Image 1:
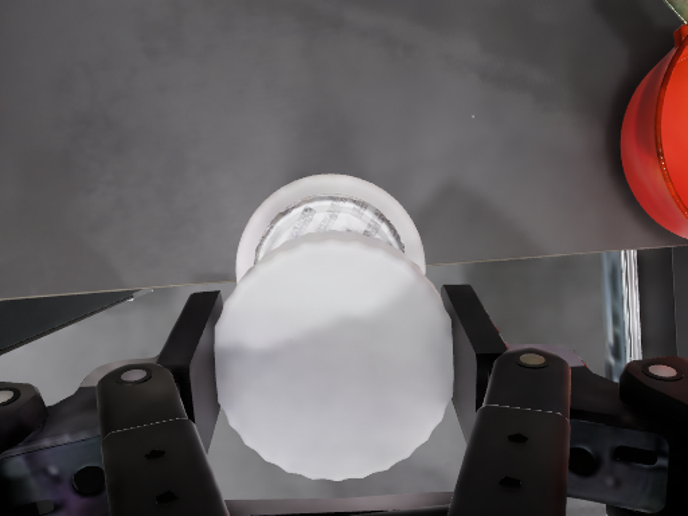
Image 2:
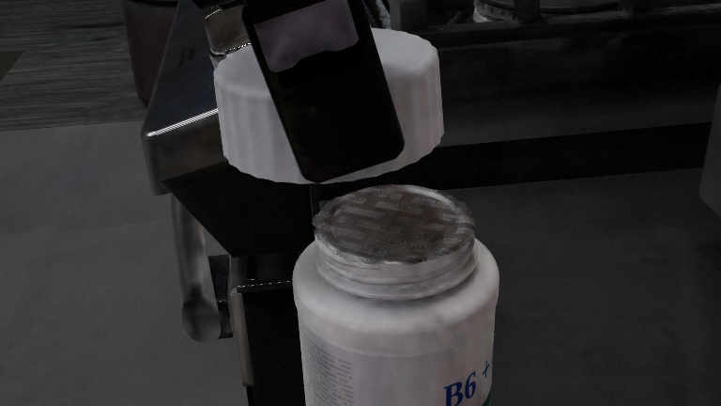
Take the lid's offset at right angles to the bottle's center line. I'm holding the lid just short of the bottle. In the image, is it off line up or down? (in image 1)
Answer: down

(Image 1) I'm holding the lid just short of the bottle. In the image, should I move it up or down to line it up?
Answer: up

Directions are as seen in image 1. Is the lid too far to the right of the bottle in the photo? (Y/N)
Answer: Y

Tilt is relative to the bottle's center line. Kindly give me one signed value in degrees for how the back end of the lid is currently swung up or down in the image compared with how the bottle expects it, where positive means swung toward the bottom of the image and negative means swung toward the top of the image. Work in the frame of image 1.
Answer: +3°

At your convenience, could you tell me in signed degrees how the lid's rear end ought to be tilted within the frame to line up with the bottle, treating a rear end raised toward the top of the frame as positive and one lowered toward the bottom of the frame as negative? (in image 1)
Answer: +3°

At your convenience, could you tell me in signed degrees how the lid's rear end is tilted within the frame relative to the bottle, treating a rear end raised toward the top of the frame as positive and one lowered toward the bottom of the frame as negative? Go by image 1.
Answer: -3°
